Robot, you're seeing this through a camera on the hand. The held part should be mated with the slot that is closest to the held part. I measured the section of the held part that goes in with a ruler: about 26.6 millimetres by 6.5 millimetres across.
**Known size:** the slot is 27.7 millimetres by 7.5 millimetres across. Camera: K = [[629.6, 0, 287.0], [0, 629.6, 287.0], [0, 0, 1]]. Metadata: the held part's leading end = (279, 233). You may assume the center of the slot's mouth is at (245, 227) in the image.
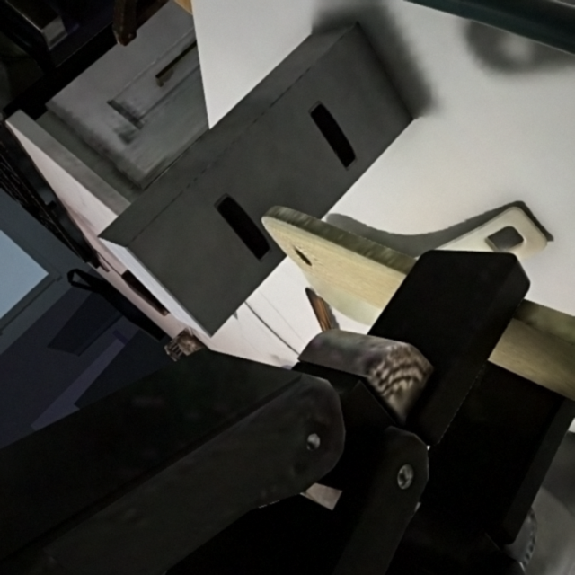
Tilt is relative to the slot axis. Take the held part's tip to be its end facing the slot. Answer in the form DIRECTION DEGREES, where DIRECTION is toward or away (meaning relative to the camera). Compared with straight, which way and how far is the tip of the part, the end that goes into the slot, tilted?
away 3.8
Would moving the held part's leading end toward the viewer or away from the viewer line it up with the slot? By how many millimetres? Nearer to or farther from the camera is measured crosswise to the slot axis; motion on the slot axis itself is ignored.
3 mm away
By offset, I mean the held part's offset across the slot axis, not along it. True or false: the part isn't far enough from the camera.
True
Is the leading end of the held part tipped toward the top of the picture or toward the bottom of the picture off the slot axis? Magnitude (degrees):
5.0 degrees up
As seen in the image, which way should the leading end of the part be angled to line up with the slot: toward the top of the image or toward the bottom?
bottom
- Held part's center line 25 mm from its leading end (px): (314, 247)
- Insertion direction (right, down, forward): [-0.52, -0.17, 0.84]
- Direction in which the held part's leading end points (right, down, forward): [-0.44, -0.25, 0.86]
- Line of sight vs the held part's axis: 27.8 degrees
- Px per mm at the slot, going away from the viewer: 2.3
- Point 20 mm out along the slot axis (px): (271, 232)
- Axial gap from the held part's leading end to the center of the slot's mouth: 30 mm
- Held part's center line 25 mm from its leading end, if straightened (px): (321, 241)
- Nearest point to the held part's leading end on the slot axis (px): (285, 235)
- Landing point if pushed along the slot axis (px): (239, 225)
